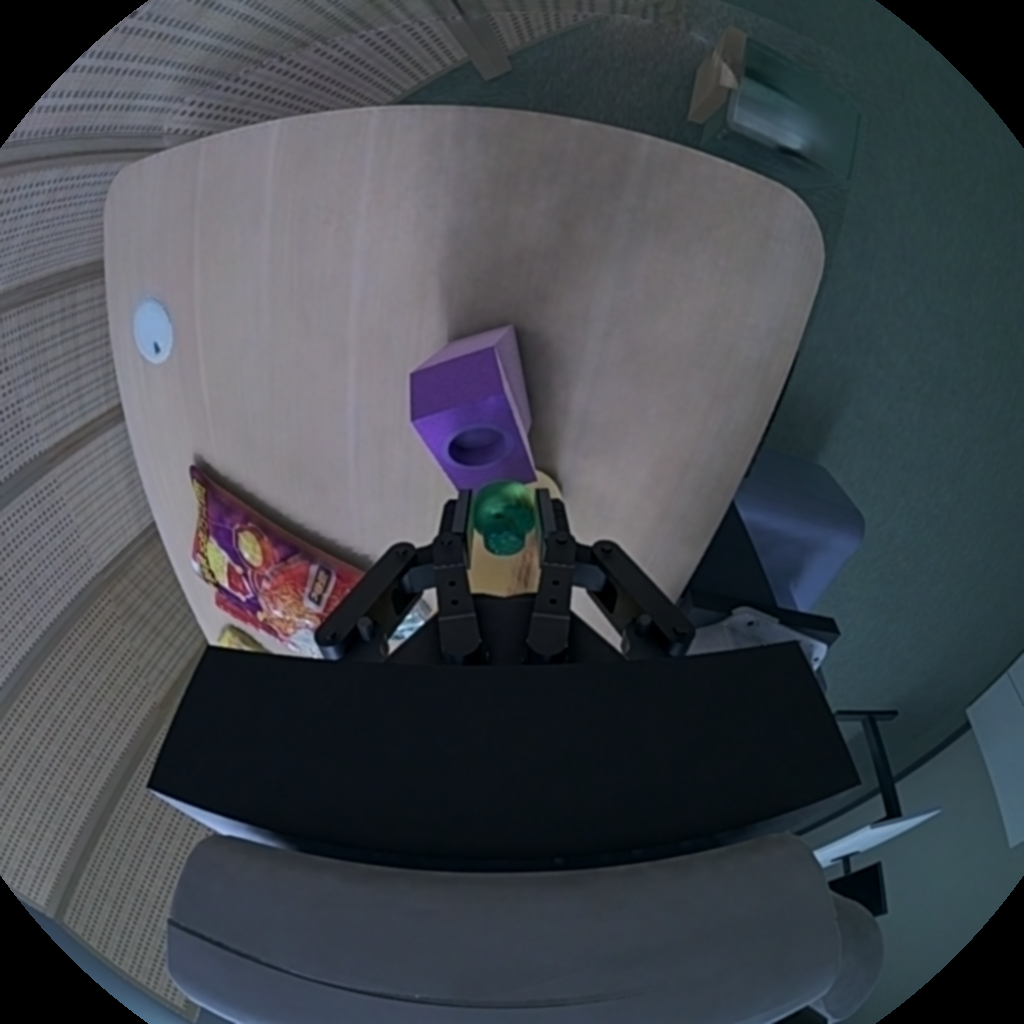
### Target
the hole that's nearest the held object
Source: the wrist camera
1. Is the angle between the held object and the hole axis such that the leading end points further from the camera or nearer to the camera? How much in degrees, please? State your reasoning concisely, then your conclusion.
If it were straight, the held object would be seen about 58° from end-on
It's seen about 48° from end-on
Its rear end leans 58 - 48 = 10° nearer to the camera, so its leading end points further from the camera
So: further, 10 degrees
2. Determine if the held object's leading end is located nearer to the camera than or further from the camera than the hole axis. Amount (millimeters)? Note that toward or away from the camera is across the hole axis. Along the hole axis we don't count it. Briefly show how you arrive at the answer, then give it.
Leading end at (503, 500), hole at (477, 448)
Gap along the axis ≈ 37.0 mm
Pushed straight in, it lands at (493, 445)
Its miss has a component of 0.7 px further from the camera
Scale that way ≈ 1.1 px/mm
Offset = 0.7 / 1.1 = 0.6 mm
So: further, 0.6 mm
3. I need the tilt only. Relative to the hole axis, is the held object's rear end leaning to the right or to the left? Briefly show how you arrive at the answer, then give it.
Leading end at (503, 500)
20 mm back along its center line: (504, 530)
If it were straight, that would be at (510, 534)
The difference has a component of 5.2 px to the left
At about 2.02 px/mm, that's 5.2 / 2.02 = 2.6 mm
Its rear end leans asin(2.6 / 20) = 7° that way, so its leading end points to the right
So: left
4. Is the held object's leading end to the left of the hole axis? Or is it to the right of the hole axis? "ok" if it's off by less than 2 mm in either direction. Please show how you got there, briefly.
Leading end at (503, 500), hole at (477, 448)
Gap along the axis ≈ 37.0 mm
Pushed straight in, it lands at (493, 445)
Its miss has a component of 16.0 px to the right
Scale that way ≈ 1.76 px/mm
Offset = 16.0 / 1.76 = 9.1 mm
So: right
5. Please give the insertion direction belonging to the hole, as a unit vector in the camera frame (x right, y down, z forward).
[-0.17, -0.85, 0.50]
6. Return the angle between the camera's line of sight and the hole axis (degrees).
51 degrees
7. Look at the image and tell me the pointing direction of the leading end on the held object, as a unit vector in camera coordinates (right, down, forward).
[-0.03, -0.76, 0.65]
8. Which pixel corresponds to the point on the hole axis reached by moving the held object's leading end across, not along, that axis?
(486, 502)
